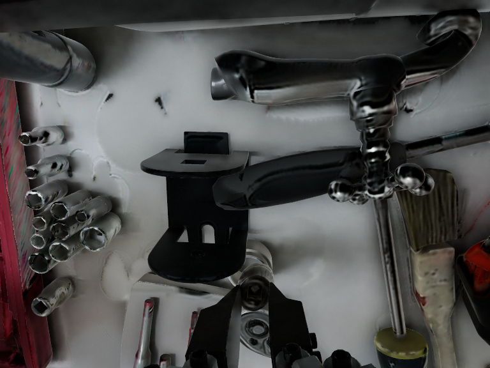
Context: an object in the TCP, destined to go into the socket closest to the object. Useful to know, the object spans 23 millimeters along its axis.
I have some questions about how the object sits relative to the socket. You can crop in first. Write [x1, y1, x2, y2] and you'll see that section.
[210, 230, 320, 340]
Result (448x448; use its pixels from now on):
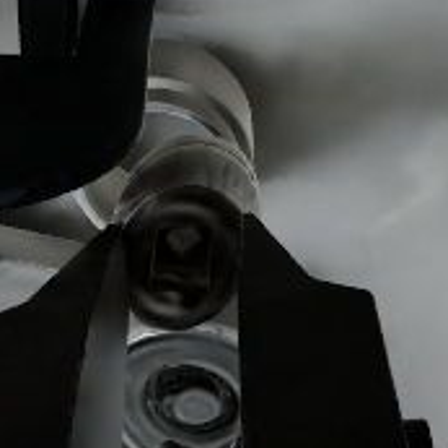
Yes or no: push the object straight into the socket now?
No. Swing the object's back end 11.3° to the far side, pivoting on its leading end. Move the object 5 mm left and 2 mm to the far side. Then slide it straight in.
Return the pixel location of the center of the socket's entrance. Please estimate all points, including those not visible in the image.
[157, 177]
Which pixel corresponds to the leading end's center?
[188, 206]
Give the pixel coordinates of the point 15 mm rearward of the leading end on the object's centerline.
[185, 247]
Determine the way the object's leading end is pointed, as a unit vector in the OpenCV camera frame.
[0.06, -0.05, 1.00]
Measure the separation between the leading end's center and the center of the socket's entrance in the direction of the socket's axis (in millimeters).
11
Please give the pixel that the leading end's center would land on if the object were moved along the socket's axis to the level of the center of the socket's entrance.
[190, 166]
